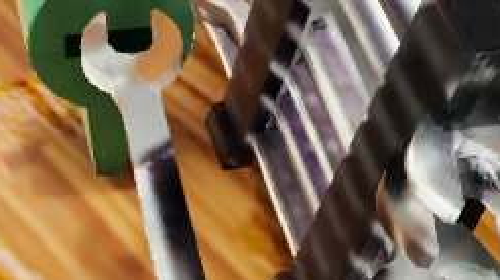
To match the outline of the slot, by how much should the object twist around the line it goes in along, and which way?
Clockwise, 4°.
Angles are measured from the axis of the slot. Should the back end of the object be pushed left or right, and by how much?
Right, 3°
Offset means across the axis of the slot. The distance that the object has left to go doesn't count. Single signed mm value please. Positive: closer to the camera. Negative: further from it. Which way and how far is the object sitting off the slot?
10.6
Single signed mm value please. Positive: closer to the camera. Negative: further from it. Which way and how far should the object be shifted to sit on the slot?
-10.6
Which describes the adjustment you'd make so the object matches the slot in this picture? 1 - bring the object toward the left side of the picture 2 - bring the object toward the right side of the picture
1
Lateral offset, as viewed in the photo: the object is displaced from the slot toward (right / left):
Right
